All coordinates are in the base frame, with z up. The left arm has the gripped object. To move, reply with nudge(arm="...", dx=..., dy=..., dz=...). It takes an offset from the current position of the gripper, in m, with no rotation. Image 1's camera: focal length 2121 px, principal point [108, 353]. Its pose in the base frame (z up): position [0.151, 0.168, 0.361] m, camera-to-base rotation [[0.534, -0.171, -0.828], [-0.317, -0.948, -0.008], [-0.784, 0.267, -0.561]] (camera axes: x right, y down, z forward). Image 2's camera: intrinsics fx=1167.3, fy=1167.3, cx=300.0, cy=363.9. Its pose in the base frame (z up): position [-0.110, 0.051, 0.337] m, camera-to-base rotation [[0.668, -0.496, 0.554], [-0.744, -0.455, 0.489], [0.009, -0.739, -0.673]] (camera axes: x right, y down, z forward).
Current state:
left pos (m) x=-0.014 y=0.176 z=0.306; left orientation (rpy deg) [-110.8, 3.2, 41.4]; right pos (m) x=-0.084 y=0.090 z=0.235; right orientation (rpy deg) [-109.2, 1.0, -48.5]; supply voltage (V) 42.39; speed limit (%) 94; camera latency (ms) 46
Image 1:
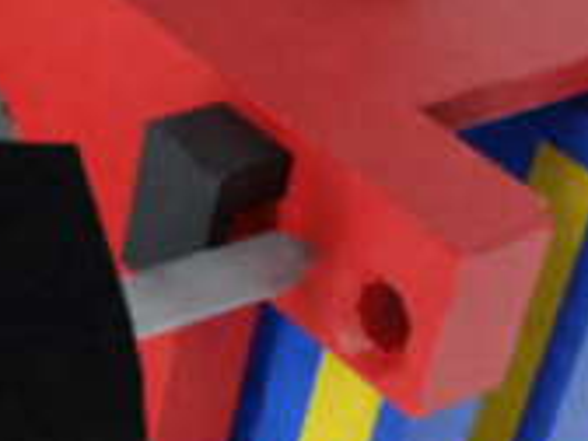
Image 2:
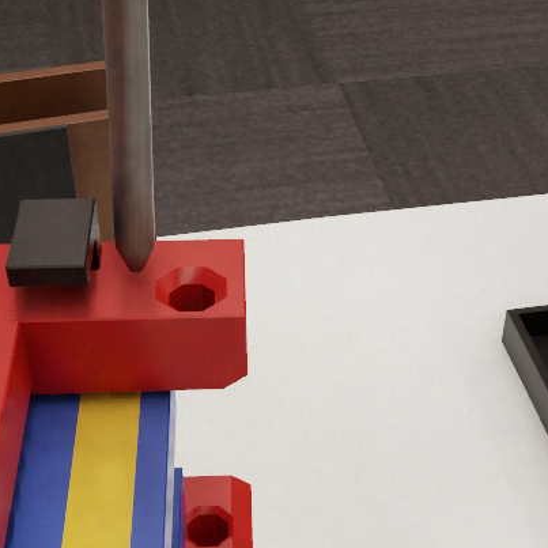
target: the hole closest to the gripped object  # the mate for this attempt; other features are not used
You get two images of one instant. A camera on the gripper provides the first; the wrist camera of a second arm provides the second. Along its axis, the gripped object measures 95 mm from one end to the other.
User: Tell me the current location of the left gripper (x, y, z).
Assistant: x=-0.014 y=0.176 z=0.306
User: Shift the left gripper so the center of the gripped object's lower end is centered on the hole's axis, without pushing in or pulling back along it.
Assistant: nudge(arm="left", dx=0.004, dy=-0.009, dz=0.000)
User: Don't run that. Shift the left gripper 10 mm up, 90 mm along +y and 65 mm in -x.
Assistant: nudge(arm="left", dx=-0.065, dy=0.090, dz=0.010)
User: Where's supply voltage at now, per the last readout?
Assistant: 42.39 V
